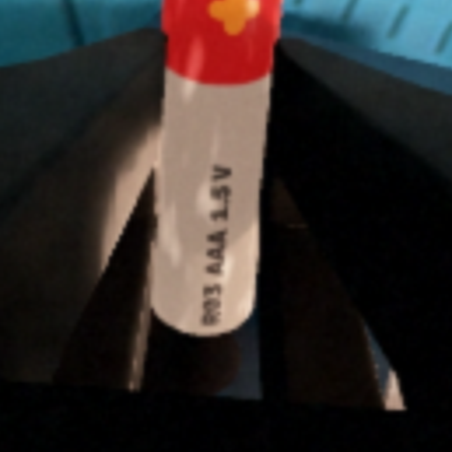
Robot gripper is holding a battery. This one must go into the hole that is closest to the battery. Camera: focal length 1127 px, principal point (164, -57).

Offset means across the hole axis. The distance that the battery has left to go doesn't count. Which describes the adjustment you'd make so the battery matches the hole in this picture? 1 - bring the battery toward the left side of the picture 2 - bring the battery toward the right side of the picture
1
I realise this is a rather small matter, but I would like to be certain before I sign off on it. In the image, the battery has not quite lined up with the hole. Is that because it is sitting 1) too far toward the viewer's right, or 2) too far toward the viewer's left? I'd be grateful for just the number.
1
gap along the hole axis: 3 mm
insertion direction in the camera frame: [-0.04, 0.91, 0.41]
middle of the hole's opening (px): (181, 354)
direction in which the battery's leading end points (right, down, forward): [-0.04, 0.91, 0.41]
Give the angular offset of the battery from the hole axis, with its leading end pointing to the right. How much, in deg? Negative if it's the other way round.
0
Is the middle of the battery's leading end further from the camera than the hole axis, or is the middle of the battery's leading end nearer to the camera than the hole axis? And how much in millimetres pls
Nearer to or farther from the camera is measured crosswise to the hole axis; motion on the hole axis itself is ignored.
5 mm further
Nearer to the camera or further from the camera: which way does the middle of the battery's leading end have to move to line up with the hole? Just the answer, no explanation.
nearer
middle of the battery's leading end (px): (201, 301)
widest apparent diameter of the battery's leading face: 104 px
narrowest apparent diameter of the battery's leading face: 72 px
